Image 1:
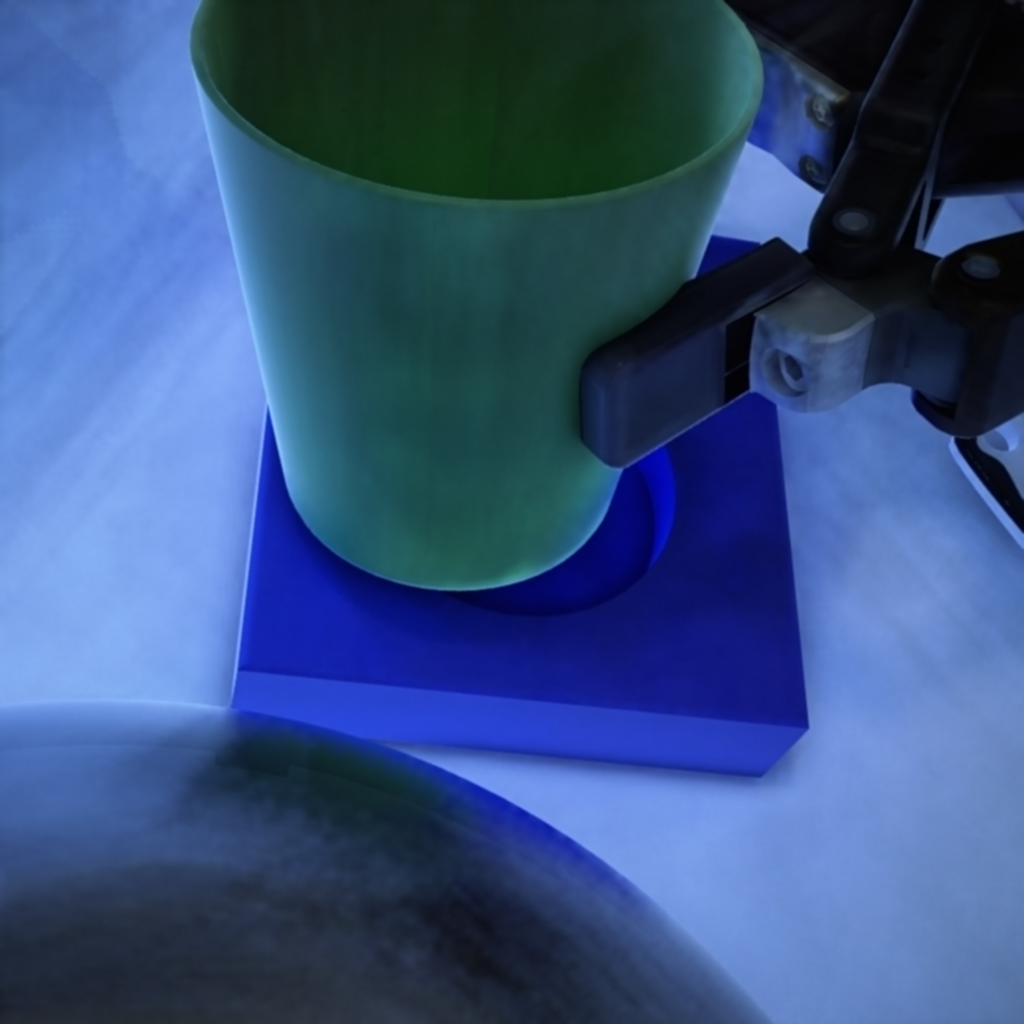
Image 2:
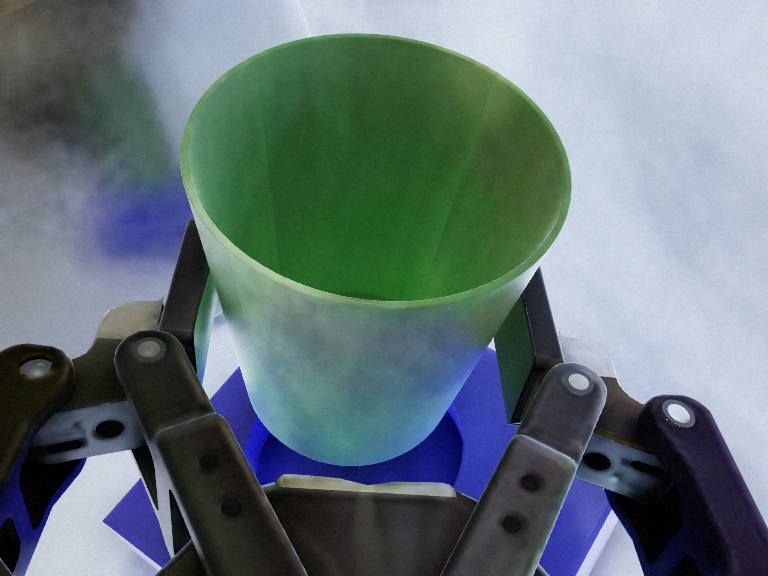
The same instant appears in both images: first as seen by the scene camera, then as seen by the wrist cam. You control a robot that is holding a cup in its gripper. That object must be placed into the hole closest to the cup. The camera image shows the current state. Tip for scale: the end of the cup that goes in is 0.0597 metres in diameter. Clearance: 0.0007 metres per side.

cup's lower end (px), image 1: [449, 474]
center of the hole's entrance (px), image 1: [517, 469]
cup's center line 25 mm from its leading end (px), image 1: [457, 366]
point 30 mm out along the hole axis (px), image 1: [556, 375]
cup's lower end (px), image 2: [349, 374]
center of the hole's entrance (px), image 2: [351, 446]
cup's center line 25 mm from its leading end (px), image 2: [356, 323]
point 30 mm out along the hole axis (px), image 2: [330, 389]
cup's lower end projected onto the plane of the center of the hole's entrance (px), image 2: [355, 392]
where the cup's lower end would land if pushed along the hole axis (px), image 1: [439, 501]
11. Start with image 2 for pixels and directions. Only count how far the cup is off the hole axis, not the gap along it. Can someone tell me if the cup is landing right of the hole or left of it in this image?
It's landing right of it.
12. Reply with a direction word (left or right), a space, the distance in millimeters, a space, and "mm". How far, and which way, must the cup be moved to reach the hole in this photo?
left 6.0 mm
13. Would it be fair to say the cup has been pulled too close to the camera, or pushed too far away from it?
pushed
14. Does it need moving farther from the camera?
No.
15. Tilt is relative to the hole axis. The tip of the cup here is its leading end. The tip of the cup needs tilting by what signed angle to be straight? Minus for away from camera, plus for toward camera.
+5.2°
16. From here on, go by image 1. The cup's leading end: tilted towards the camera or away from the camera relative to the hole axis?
towards
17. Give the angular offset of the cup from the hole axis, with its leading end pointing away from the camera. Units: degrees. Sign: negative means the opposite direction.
-9.6
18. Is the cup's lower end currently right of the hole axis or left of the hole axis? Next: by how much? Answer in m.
0.0111 m left
